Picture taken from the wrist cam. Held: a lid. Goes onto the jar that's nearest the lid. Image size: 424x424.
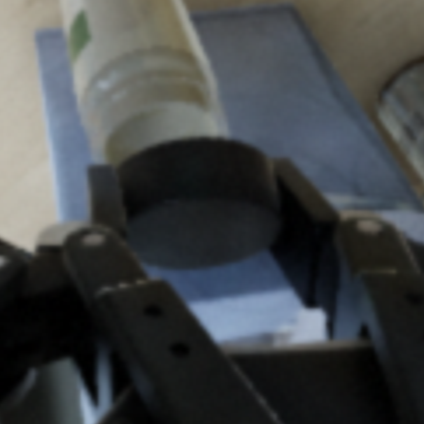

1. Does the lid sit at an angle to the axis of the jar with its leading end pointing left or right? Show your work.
Leading end at [190, 181]
10 mm back along its center line: [194, 216]
If it were straight, that would be at [200, 211]
The difference has a component of 6.6 px left
At about 4.11 px/mm, that's 6.6 / 4.11 = 1.6 mm
Its rear end leans asin(1.6 / 10) = 9° that way, so its leading end points right
So: Right
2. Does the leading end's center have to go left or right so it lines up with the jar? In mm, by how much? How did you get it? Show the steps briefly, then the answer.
Leading end at [190, 181], jar at [162, 151]
Gap along the axis ≈ 11.6 mm
Pushed straight on, it lands at [179, 149]
Its miss has a component of 16.9 px right
Scale that way ≈ 3.76 px/mm
Offset = 16.9 / 3.76 = 4.5 mm
So: Left, 4.5 mm
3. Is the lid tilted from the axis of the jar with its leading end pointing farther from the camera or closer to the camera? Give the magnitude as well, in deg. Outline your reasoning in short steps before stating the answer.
If it were straight, the lid would be seen about 51° from end-on
It's seen about 60° from end-on
Its rear end leans 60 - 51 = 9° farther from the camera, so its leading end points closer to the camera
So: Closer, 9°
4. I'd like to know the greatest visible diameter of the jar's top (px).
137 px
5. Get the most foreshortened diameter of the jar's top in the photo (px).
91 px
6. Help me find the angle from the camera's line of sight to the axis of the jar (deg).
48°
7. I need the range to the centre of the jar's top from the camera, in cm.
17.3 cm
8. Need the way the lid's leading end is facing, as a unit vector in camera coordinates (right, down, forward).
[-0.02, -0.83, 0.56]
